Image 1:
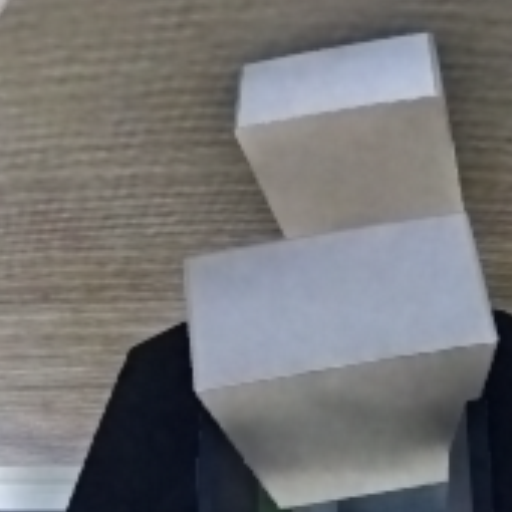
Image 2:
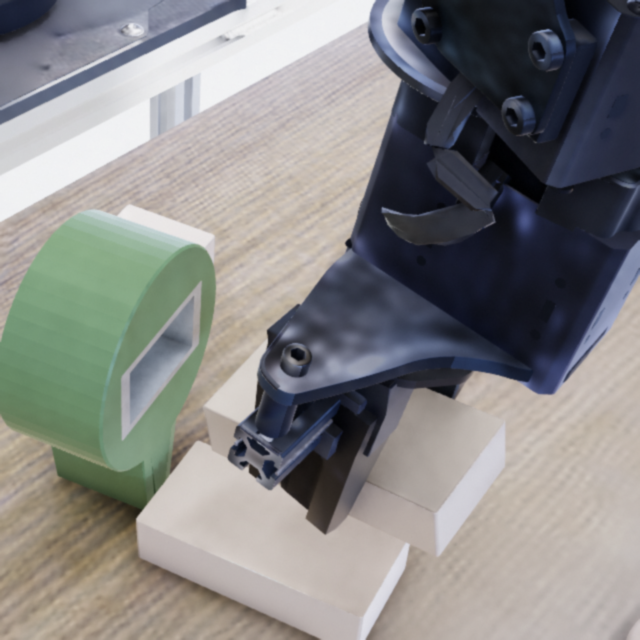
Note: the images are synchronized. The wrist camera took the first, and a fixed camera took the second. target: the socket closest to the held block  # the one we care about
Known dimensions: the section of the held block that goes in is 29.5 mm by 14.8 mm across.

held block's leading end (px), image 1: [360, 451]
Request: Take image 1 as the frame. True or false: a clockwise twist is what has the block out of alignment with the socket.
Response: False
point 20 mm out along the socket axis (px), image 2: [239, 387]
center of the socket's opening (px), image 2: [162, 359]
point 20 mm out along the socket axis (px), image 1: [365, 453]
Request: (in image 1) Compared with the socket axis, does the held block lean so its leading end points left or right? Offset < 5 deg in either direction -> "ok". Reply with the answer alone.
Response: left
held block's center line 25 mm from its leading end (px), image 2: [334, 427]
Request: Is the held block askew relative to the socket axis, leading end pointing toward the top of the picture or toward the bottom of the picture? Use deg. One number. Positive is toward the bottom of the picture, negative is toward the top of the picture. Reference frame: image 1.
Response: -7
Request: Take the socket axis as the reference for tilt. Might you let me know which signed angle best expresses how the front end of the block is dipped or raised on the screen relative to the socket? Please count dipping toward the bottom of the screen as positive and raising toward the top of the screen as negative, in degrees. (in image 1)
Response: -7°
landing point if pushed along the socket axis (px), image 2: [163, 357]
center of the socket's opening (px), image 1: [389, 490]
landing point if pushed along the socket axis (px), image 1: [387, 490]
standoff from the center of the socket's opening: 21 mm
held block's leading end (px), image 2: [244, 387]
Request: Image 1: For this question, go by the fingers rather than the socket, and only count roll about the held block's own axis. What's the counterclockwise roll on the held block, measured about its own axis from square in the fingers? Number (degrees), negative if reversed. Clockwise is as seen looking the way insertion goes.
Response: +8
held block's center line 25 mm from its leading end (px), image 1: [352, 405]
